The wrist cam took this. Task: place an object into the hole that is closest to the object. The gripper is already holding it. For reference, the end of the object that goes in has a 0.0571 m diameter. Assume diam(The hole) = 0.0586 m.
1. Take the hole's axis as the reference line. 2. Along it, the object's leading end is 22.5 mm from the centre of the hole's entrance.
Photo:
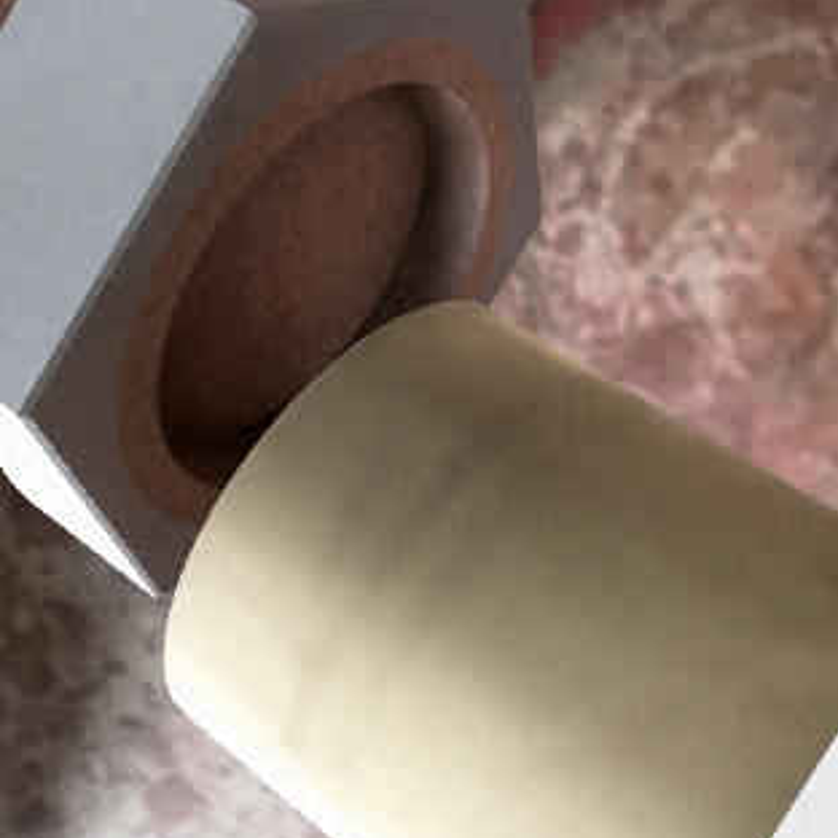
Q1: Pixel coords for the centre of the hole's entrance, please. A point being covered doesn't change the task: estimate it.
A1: [341, 296]
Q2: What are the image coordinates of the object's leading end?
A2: [350, 509]
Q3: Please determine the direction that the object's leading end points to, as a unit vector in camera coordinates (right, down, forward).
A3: [-0.82, -0.53, 0.22]
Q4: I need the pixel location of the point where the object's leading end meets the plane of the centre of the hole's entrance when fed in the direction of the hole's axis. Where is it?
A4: [208, 408]
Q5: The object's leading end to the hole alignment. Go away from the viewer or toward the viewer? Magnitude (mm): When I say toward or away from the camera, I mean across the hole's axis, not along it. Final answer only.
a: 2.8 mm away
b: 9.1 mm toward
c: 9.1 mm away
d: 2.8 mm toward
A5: c
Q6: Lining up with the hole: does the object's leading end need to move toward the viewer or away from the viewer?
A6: away
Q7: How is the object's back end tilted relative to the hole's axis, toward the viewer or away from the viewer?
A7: away
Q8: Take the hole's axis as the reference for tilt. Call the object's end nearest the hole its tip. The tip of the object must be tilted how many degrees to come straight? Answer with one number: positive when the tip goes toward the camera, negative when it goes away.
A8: -2°
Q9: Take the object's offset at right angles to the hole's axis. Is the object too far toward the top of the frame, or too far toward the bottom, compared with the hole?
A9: Too far toward the bottom
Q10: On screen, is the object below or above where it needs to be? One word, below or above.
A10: below
